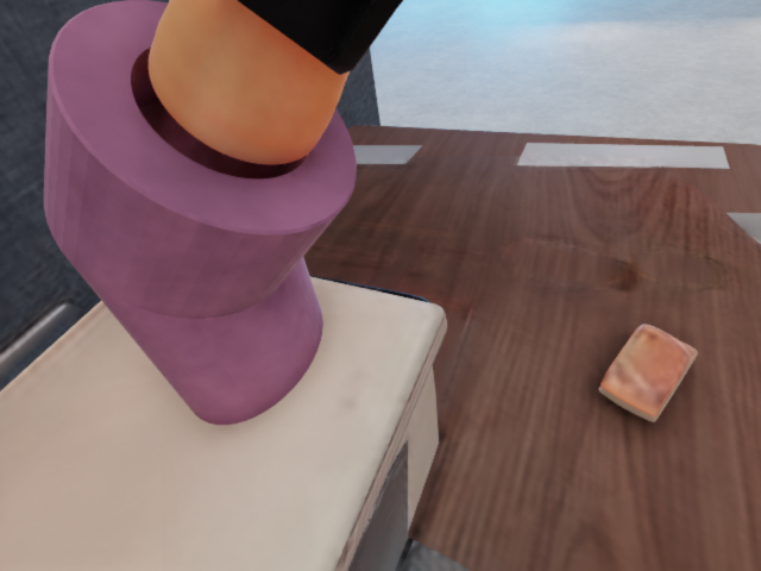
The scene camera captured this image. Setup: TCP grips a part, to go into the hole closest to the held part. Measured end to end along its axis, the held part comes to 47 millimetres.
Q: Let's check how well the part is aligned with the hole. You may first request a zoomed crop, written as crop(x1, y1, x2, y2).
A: crop(40, 0, 410, 370)
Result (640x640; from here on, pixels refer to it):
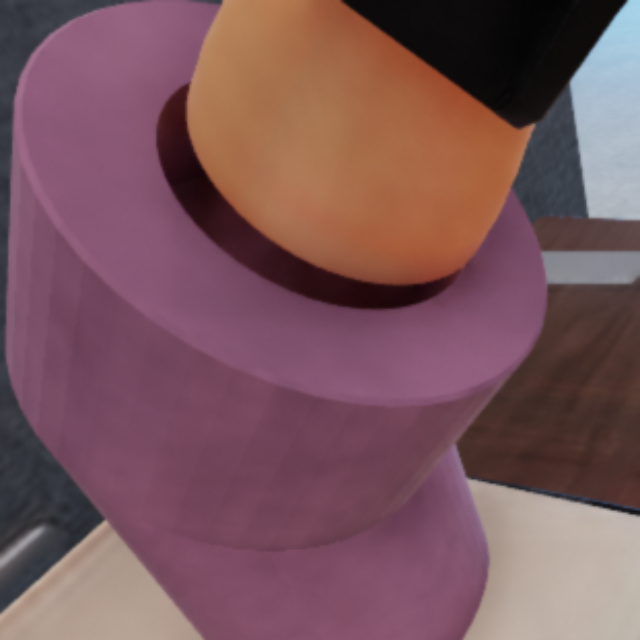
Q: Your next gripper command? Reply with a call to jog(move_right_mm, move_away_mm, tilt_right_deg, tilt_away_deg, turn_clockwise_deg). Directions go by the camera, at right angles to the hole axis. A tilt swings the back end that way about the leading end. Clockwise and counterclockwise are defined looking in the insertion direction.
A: jog(-1.2, -2.0, -1, 0, 0)
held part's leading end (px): [348, 173]
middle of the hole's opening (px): [330, 188]
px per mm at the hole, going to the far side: 5.1
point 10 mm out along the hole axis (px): [357, 124]
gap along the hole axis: 1.9 mm
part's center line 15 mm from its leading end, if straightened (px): [392, 70]
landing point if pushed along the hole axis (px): [343, 184]
